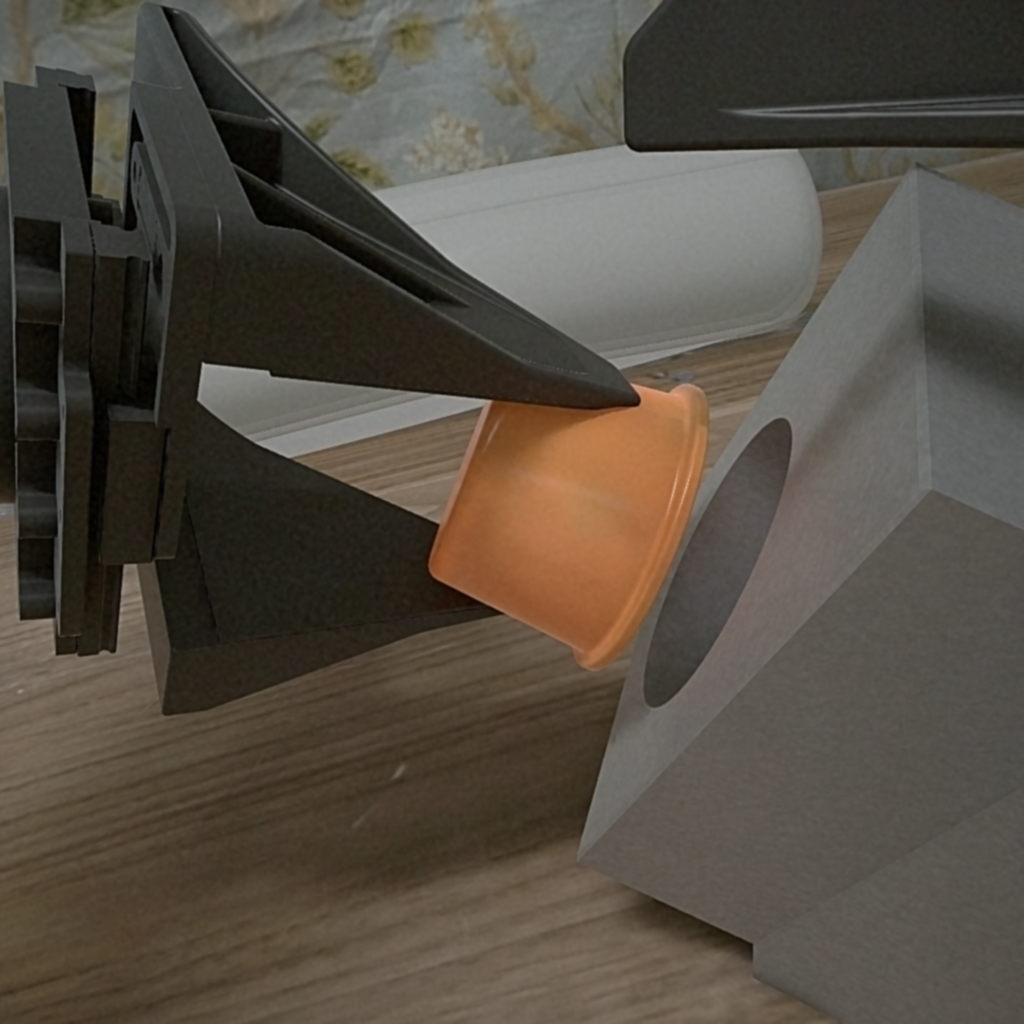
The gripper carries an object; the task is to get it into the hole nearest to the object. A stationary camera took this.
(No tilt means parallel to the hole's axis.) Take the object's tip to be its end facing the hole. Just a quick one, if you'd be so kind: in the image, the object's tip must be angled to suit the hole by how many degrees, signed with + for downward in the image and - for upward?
+4°

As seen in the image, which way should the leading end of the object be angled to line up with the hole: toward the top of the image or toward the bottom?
bottom

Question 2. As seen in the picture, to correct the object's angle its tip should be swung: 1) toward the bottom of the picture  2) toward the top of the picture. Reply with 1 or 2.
1

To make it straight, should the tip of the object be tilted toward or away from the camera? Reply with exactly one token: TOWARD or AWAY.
TOWARD

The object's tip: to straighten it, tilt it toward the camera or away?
Toward, by 7°.

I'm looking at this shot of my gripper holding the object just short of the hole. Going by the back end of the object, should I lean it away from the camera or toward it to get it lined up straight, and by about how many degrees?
Away from the camera, 7°
